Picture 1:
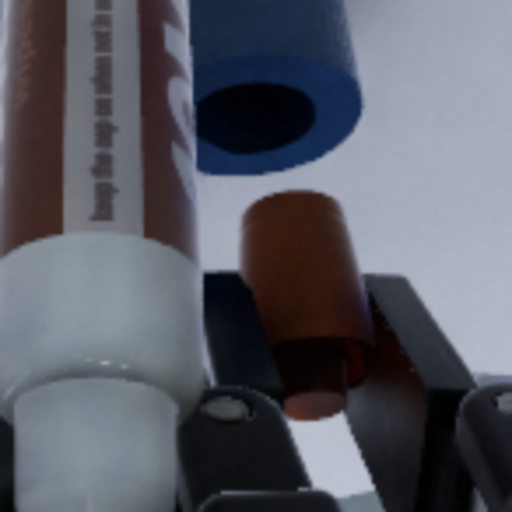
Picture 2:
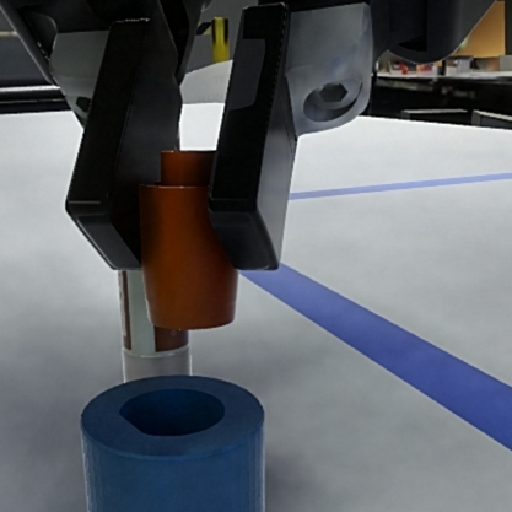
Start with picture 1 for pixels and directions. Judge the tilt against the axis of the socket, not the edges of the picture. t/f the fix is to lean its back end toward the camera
false

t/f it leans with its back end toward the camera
true

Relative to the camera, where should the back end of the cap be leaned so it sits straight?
Away from the camera

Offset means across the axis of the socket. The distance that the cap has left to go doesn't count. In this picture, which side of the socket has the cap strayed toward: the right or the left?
It has strayed toward the right.

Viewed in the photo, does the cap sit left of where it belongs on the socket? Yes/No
No
